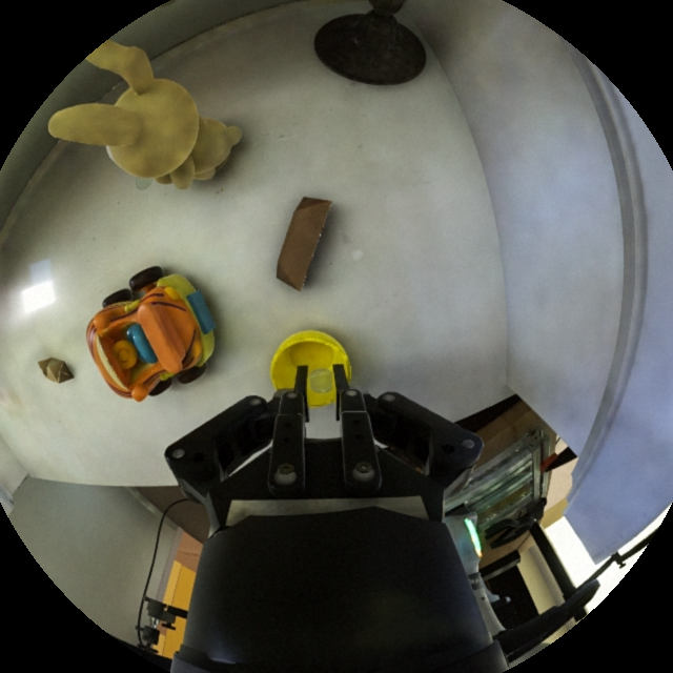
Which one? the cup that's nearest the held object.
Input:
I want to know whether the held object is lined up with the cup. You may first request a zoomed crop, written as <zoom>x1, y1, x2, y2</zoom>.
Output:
<zoom>200, 240, 390, 430</zoom>
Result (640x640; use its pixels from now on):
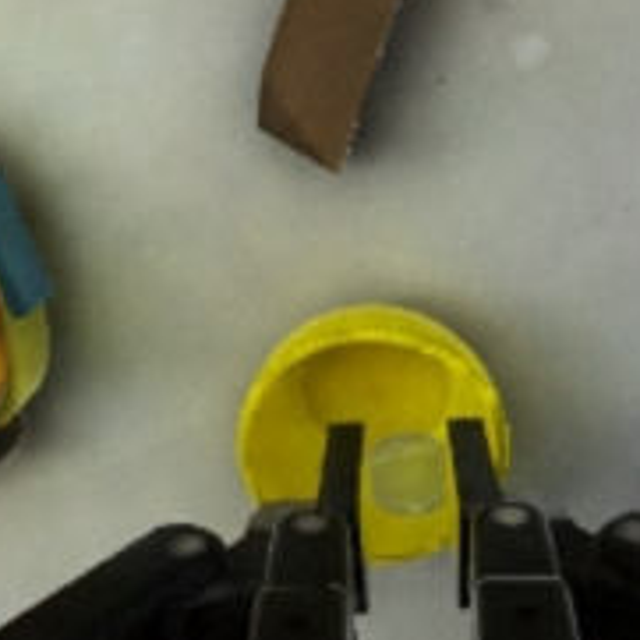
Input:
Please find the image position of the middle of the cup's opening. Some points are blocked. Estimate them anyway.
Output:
[372, 457]
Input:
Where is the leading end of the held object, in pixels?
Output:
[409, 468]
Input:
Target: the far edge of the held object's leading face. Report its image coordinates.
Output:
[408, 505]
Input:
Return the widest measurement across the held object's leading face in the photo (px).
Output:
93 px
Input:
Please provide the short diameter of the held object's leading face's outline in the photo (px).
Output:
75 px
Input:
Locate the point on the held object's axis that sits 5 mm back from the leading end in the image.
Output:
[410, 482]
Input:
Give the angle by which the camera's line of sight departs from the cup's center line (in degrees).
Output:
30 deg
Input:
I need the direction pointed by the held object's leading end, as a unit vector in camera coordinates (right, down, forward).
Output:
[-0.07, -0.44, 0.89]
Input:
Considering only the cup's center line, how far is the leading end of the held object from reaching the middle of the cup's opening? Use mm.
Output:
4 mm
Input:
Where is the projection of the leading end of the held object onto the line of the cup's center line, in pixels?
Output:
[372, 466]
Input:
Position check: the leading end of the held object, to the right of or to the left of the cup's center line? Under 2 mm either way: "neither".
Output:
Right
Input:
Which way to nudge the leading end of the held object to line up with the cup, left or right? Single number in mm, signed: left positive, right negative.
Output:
8
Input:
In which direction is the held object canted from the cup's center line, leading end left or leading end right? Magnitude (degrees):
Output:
Left, 1 deg
